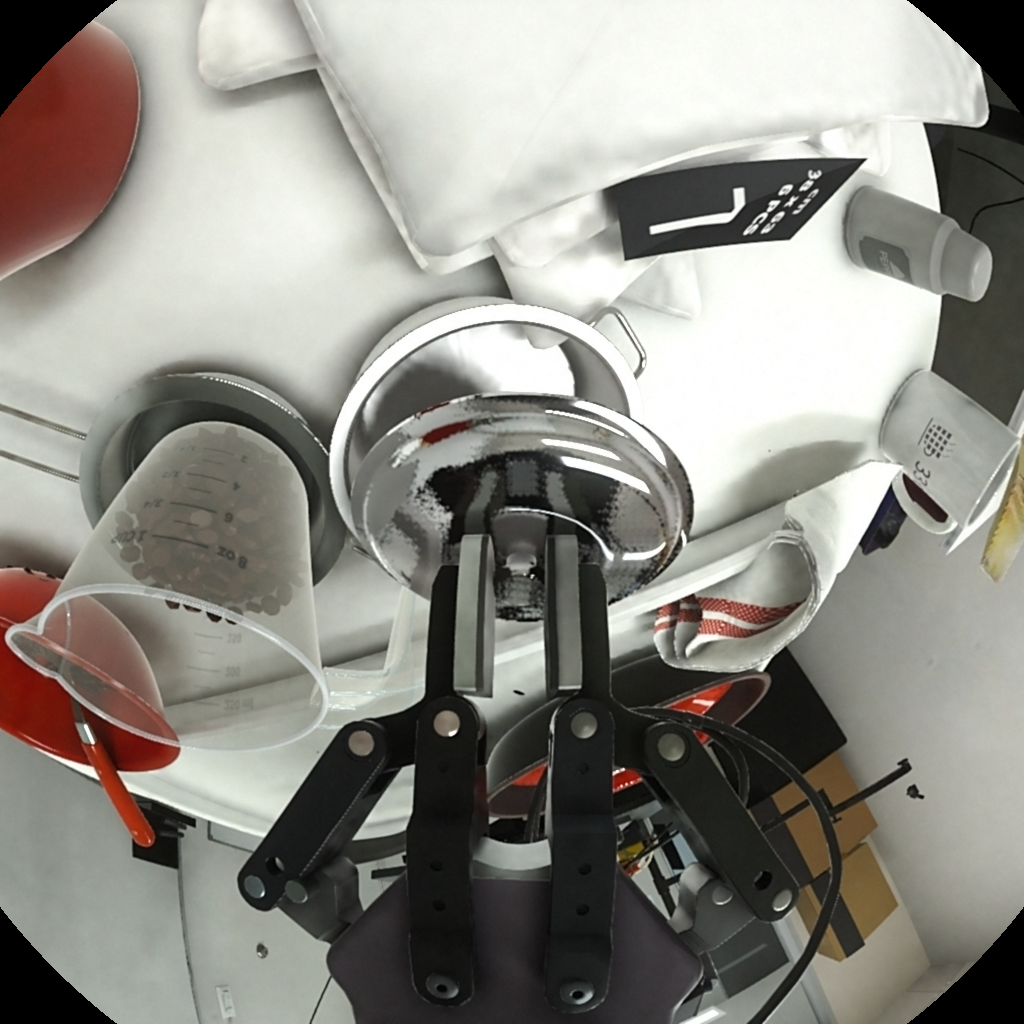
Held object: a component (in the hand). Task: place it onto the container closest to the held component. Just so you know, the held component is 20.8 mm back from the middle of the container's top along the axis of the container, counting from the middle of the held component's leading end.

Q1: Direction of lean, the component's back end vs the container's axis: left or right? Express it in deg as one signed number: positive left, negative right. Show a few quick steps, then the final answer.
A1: Leading end at (521, 535)
10 mm back along its center line: (521, 564)
If it were straight, that would be at (533, 560)
The difference has a component of 12.6 px left
At about 3.74 px/mm, that's 12.6 / 3.74 = 3.4 mm
Its back end leans asin(3.4 / 10) = 20° that way, so its leading end points right
Final answer: 20
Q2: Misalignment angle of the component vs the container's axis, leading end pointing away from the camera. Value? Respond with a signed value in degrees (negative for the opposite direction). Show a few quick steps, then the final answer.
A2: Leading end at (521, 535)
10 mm back along its center line: (521, 564)
If it were straight, that would be at (533, 560)
The difference has a component of 0.8 px farther from the camera
At about 2.36 px/mm, that's 0.8 / 2.36 = 0.3 mm
Its back end leans asin(0.3 / 10) = 2° that way, so its leading end points closer to the camera
Final answer: -2
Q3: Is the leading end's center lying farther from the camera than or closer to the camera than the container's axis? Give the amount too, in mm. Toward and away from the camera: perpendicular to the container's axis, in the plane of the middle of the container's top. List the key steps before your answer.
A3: Leading end at (521, 535), container at (497, 468)
Gap along the axis ≈ 20.8 mm
Pushed straight on, it lands at (502, 491)
Its miss has a component of 22.3 px farther from the camera
Scale that way ≈ 2.49 px/mm
Offset = 22.3 / 2.49 = 9.0 mm
Final answer: Farther, 9.0 mm
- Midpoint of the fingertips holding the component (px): (520, 550)
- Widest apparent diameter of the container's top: 326 px
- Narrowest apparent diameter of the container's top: 265 px
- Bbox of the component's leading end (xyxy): [351, 389, 693, 614]
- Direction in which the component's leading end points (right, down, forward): [0.03, -0.76, 0.65]
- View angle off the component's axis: 52°
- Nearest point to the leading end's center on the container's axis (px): (518, 512)
